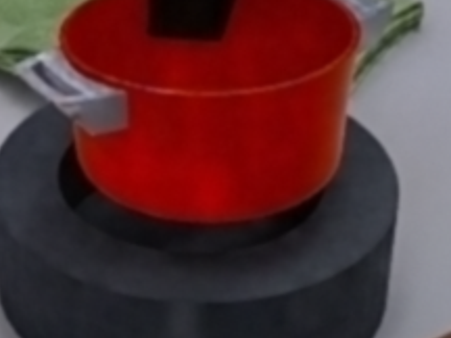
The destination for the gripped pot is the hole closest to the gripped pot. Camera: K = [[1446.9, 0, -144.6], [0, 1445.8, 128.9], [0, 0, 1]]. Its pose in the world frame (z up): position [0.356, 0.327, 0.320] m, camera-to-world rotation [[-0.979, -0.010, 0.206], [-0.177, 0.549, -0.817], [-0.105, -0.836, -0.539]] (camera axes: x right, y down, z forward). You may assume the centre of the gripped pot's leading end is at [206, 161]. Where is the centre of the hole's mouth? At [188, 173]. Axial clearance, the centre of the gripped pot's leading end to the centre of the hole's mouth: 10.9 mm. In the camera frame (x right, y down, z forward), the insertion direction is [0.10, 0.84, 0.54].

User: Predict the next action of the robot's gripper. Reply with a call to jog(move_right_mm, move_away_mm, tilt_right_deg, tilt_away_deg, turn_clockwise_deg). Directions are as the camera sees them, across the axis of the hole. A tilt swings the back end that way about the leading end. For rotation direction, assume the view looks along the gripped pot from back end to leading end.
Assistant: jog(-5.4, 9.0, 1, -4, 0)
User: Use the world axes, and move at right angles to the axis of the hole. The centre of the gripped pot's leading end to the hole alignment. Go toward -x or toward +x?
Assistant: +x
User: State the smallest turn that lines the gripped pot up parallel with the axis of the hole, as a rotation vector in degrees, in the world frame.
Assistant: [-4, -1, 0]
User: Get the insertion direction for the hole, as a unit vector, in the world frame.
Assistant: [0.00, 0.00, -1.00]
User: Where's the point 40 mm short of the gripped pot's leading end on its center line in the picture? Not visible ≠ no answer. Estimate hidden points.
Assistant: [206, 48]
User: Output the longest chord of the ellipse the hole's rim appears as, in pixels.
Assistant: 267 px
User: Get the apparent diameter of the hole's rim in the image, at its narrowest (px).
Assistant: 149 px
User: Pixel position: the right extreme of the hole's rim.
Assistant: [324, 177]
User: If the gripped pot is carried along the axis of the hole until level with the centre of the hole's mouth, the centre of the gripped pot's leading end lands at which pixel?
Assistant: [205, 189]
